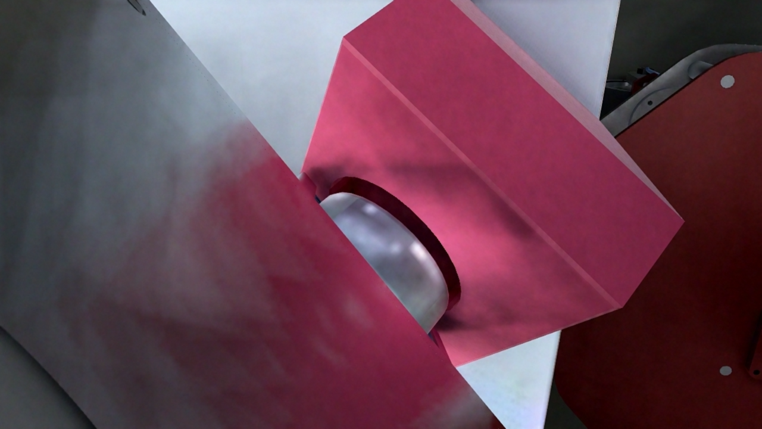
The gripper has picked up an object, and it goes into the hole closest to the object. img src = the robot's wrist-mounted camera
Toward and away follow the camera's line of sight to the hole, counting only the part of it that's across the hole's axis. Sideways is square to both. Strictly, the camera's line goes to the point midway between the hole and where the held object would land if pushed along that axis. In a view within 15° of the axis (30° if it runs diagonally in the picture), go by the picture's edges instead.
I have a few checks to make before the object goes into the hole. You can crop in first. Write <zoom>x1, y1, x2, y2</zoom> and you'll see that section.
<zoom>310, 110, 540, 340</zoom>
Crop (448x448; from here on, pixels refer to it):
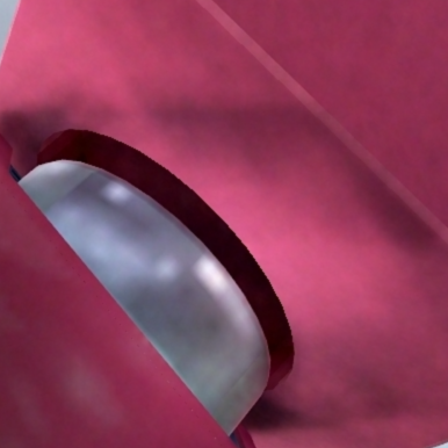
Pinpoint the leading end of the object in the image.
[148, 278]
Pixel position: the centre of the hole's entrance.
[158, 265]
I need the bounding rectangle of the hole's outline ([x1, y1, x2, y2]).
[37, 130, 293, 390]
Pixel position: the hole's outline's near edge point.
[214, 210]
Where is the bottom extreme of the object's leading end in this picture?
[261, 390]
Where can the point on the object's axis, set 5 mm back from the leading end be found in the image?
[125, 302]
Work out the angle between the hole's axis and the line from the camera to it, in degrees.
66.0
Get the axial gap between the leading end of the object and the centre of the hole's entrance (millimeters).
1.1
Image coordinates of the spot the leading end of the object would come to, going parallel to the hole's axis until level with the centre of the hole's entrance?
[154, 273]
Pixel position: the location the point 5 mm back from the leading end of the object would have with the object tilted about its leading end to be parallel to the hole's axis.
[125, 301]
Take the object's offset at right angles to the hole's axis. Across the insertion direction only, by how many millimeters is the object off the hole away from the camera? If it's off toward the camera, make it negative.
+3.0 mm
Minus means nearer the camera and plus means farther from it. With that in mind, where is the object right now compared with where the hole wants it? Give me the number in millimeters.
+3.0 mm
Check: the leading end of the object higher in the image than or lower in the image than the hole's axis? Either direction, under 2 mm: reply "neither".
neither
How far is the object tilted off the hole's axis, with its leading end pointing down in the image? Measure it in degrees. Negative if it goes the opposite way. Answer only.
-1.0
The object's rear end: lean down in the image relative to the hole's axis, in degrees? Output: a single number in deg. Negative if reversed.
1.0
